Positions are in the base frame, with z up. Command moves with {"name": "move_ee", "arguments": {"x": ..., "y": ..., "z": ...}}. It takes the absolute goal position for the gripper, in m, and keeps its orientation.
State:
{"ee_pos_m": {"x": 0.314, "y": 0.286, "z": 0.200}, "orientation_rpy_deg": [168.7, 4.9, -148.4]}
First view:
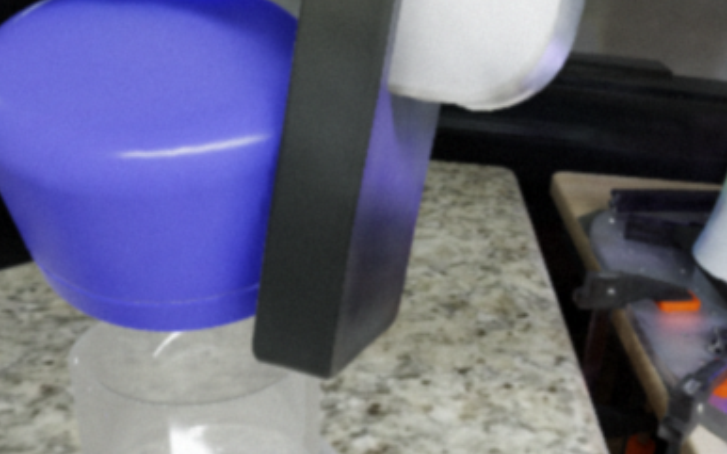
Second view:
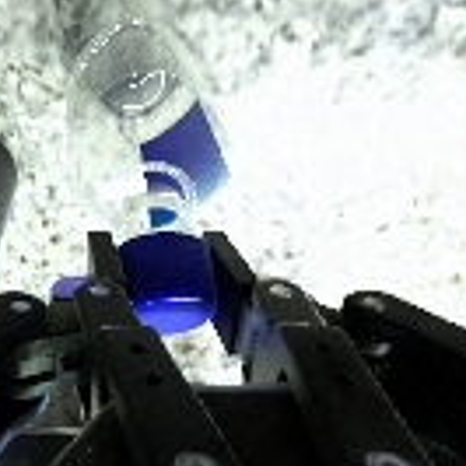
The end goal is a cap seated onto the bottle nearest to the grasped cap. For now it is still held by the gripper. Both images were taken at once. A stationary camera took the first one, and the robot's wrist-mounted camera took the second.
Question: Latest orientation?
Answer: [168.7, 4.9, -148.4]
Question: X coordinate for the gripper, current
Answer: 0.314
